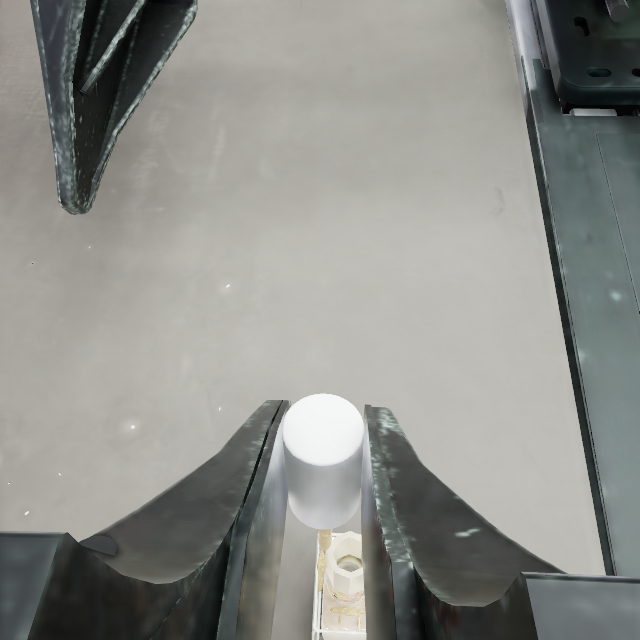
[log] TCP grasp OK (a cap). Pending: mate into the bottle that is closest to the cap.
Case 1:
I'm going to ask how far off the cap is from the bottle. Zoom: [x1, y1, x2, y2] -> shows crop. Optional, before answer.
[240, 460, 380, 600]
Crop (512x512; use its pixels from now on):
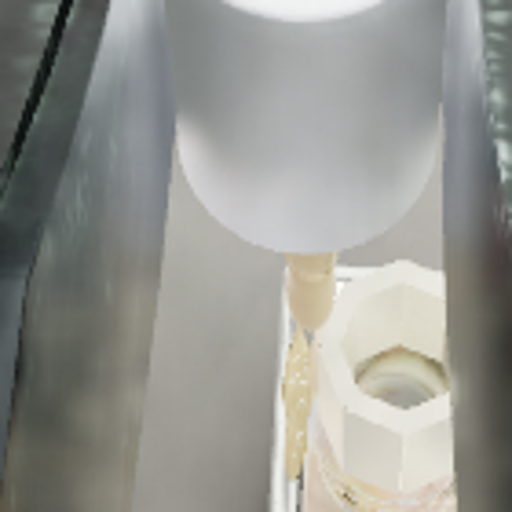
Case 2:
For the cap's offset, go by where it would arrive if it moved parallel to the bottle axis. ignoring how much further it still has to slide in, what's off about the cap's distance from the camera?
it's too far
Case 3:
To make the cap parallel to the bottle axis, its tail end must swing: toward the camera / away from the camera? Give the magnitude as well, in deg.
Toward, 6 deg
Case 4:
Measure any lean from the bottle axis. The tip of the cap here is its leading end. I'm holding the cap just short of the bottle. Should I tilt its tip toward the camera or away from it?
Away from the camera.
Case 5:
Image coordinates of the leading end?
(311, 312)
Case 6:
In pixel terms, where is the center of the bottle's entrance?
(403, 345)
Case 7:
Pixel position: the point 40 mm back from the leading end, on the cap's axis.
(305, 24)
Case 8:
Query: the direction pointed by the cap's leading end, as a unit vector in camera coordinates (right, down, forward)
[0.01, 0.63, 0.78]
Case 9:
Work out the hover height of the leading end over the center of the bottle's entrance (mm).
1.3 mm
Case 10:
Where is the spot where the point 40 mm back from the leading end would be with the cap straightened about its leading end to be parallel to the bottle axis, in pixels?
(305, 93)
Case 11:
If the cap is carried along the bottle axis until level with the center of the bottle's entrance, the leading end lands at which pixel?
(312, 317)
